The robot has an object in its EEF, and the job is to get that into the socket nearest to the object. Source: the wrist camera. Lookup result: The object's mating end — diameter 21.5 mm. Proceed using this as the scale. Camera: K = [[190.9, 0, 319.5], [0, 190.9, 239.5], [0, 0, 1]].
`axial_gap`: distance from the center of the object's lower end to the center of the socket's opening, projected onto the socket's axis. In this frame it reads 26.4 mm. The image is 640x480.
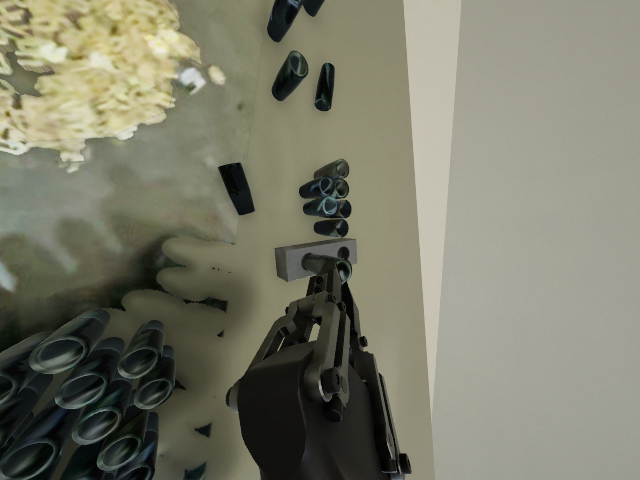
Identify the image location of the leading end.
(311, 262)
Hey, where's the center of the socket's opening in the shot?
(309, 261)
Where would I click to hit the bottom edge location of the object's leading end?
(309, 270)
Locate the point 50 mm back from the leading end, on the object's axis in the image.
(340, 271)
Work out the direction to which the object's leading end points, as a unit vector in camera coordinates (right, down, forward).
[-0.56, -0.06, 0.83]
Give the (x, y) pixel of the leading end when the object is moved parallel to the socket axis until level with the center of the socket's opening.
(300, 258)
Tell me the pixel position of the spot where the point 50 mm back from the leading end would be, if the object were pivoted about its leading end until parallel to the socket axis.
(341, 271)
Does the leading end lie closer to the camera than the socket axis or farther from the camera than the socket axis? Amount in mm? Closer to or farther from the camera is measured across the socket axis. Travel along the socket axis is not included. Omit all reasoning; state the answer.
closer, 13.8 mm
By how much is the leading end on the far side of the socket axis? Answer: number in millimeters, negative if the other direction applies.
-13.8
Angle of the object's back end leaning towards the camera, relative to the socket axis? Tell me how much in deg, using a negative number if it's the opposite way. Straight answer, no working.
1
